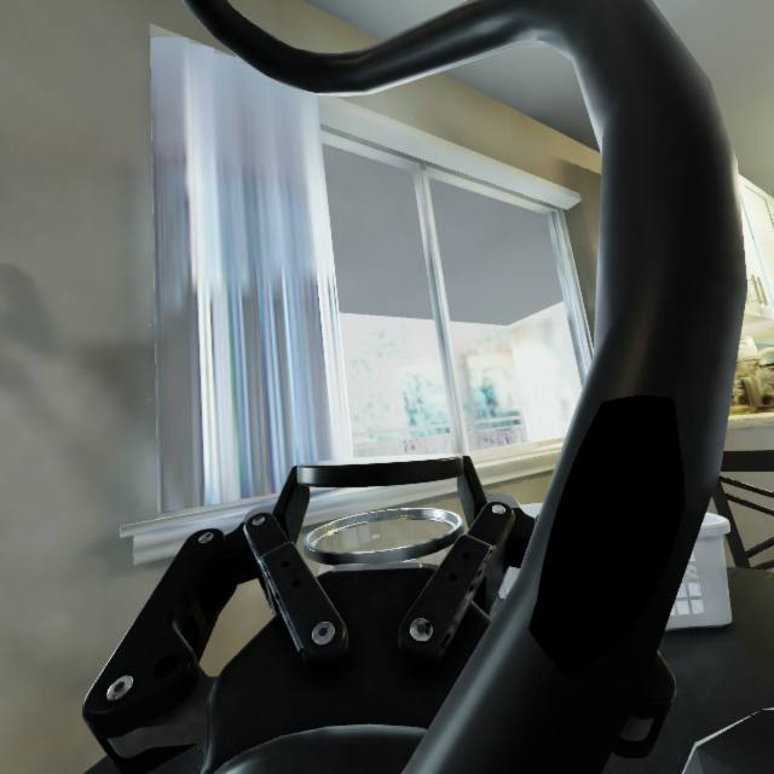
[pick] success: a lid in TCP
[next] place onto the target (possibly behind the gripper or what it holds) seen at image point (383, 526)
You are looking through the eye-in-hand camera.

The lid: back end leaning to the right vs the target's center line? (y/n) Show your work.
Bottom at (381, 477)
10 mm back along its center line: (380, 456)
If it were straight, that would be at (379, 457)
The difference has a component of 1.2 px to the right
At about 1.97 px/mm, that's 1.2 / 1.97 = 0.6 mm
Its back end leans asin(0.6 / 10) = 3° that way, so its bottom points to the left
Final answer: yes
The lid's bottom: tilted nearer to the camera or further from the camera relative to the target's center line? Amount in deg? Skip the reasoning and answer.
1° nearer
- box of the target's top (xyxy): [303, 507, 462, 553]
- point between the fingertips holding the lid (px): (382, 463)
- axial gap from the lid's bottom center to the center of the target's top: 22.6 mm
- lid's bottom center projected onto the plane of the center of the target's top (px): (386, 524)
